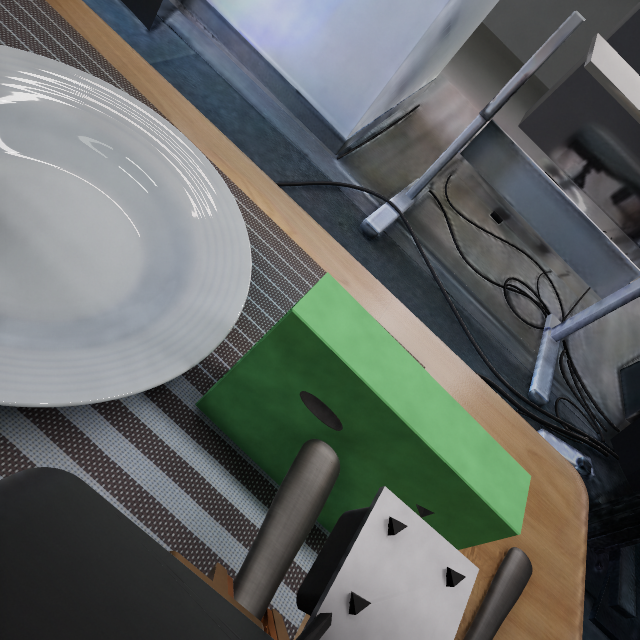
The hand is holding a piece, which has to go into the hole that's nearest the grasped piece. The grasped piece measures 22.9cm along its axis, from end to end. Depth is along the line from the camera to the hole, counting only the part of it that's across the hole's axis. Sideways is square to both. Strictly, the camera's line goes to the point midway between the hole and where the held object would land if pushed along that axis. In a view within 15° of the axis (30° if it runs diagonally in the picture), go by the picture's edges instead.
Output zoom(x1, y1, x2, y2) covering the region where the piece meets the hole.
zoom(140, 340, 440, 640)
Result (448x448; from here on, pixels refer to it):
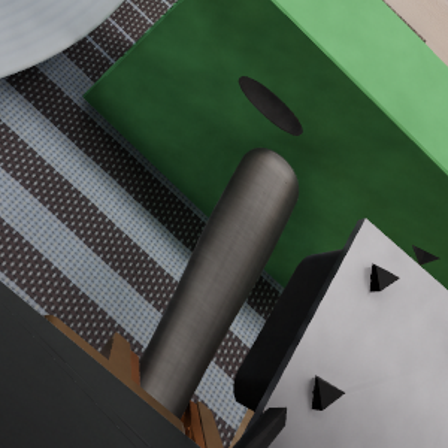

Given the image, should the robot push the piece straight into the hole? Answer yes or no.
No. Tilt the piece's tail end 3° left and 2° farther from the camera, pivoting on its leading end. Shift the piece 10.8 mm left and 3.1 mm closer to the camera. Then guide it straight in.

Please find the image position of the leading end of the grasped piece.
[281, 158]

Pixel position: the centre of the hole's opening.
[270, 106]

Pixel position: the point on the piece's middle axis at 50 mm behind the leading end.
[200, 310]

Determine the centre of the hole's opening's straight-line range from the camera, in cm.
22.4 cm

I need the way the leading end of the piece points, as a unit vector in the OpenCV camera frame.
[0.39, -0.51, 0.77]

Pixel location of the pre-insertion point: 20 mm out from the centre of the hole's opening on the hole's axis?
[238, 153]

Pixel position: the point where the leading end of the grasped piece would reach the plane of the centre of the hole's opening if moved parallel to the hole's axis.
[297, 132]

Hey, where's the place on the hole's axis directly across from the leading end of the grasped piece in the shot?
[253, 131]
